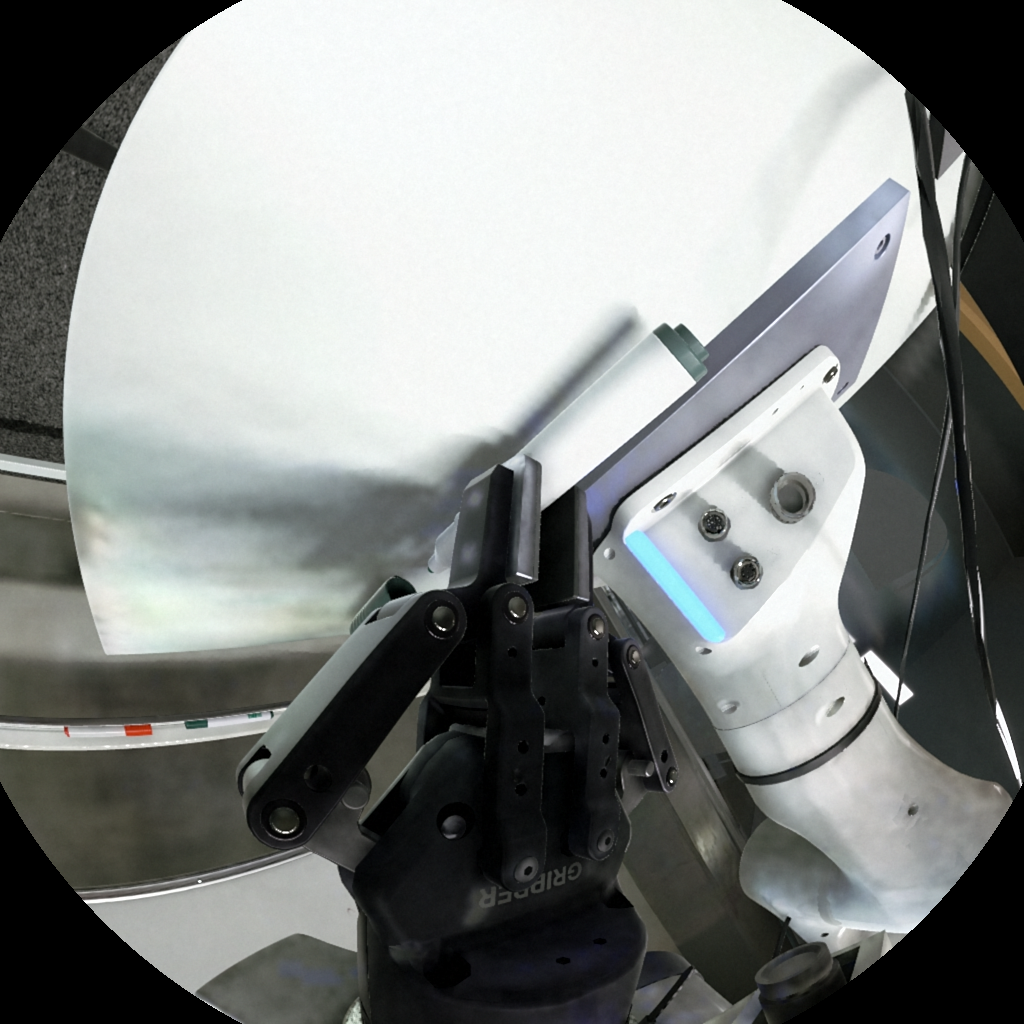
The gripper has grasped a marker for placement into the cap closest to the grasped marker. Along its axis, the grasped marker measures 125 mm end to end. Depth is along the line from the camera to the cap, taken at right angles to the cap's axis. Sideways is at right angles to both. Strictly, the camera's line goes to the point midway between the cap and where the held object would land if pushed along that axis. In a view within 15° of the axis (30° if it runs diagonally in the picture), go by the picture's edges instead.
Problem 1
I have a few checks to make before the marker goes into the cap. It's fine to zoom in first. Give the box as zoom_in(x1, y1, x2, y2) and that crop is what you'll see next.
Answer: zoom_in(360, 530, 490, 660)
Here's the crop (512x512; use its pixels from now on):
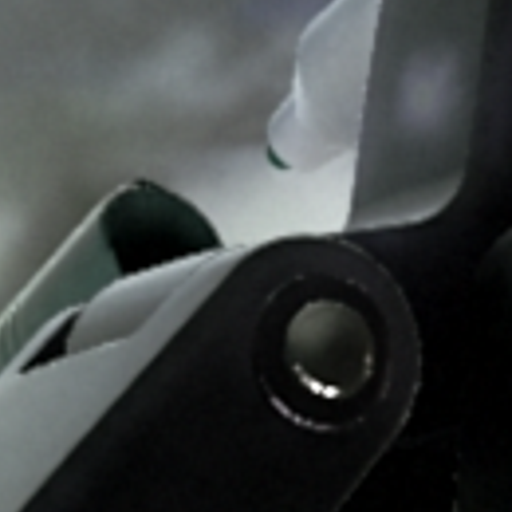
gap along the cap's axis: 23 mm
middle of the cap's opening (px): (167, 247)
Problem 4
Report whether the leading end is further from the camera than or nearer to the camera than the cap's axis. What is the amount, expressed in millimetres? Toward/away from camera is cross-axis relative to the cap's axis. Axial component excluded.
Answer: nearer, 3 mm
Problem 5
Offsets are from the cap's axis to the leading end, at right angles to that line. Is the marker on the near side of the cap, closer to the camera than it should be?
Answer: Yes
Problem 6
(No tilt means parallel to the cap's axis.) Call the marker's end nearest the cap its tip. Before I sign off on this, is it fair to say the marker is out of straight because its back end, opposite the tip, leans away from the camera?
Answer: No
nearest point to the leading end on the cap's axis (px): (275, 136)
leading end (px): (276, 160)
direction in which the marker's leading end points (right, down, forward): [-0.64, 0.55, 0.53]
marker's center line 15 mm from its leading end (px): (356, 89)
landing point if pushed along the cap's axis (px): (167, 270)
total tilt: 6°
